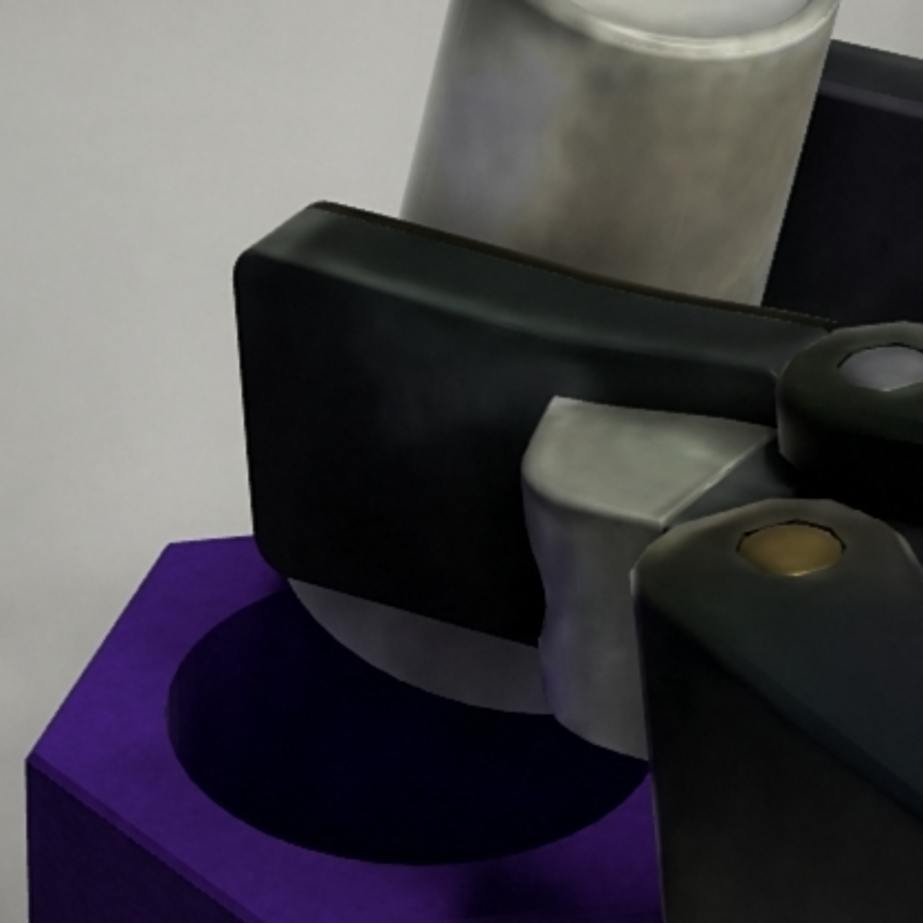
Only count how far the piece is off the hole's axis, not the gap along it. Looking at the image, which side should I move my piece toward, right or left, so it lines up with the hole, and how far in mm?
Left, 5 mm
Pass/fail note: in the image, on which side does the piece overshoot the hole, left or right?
Right
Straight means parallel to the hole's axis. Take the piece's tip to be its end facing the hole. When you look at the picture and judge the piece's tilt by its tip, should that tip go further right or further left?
The tip should go further right.
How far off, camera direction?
8 mm too far from the camera.
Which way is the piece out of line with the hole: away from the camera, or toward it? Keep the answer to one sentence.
It is out of line away from the camera.
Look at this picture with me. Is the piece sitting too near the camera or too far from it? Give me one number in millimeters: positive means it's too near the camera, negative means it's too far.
-8 mm
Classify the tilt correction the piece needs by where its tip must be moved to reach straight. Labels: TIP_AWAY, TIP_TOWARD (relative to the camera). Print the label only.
TIP_TOWARD
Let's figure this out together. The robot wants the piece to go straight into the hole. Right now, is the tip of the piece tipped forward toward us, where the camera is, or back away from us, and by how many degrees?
Back away from us, 6.0 degrees.
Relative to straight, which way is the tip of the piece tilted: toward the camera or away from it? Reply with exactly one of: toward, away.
away
